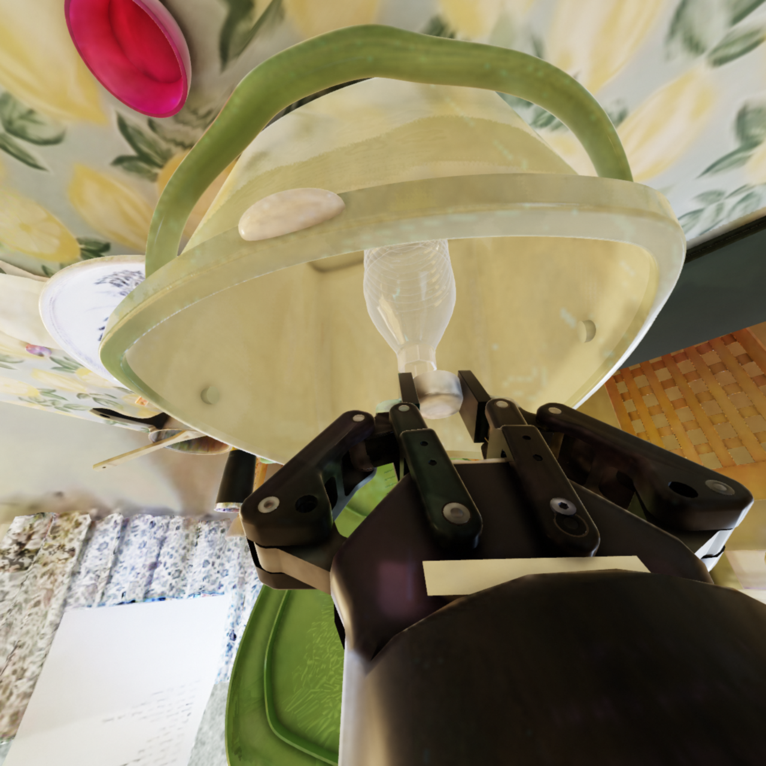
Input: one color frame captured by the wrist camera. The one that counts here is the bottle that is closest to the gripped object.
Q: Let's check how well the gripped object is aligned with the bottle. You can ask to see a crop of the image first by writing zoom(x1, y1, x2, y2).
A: zoom(380, 300, 490, 410)
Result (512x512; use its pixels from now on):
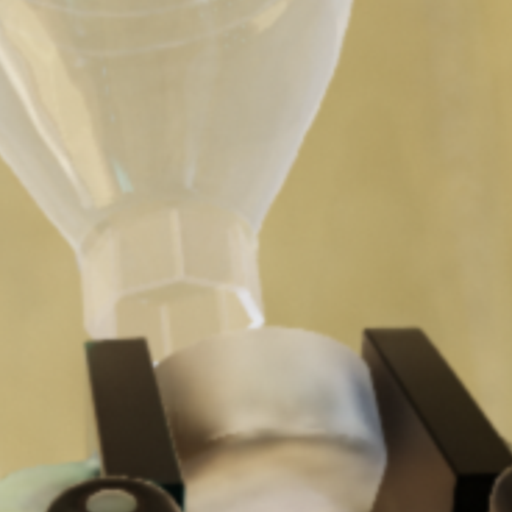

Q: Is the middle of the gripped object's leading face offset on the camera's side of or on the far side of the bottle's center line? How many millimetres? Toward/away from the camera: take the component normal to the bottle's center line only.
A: camera's side, 9.5 mm

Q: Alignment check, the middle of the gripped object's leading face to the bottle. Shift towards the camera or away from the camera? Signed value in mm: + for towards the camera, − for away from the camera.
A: -9.5

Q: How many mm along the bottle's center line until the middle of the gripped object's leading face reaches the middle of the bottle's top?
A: 16.6 mm

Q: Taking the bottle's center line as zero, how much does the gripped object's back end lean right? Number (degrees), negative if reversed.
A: 1

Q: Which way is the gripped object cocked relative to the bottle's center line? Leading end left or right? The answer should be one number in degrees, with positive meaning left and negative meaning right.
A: 1

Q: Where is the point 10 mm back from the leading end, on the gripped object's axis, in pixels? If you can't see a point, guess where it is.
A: (261, 467)

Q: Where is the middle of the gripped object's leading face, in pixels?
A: (250, 395)

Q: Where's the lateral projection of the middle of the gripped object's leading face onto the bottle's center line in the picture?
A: (185, 439)

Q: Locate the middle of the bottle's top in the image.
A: (174, 324)

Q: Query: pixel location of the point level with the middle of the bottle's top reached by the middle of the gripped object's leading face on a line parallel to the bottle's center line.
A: (236, 277)

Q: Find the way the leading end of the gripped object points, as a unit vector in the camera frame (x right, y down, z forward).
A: [-0.03, -0.81, 0.58]

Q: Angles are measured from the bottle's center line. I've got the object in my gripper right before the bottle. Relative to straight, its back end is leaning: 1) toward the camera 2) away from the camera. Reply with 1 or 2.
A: 1

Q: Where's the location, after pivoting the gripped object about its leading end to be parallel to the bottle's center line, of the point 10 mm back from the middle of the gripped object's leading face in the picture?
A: (260, 471)
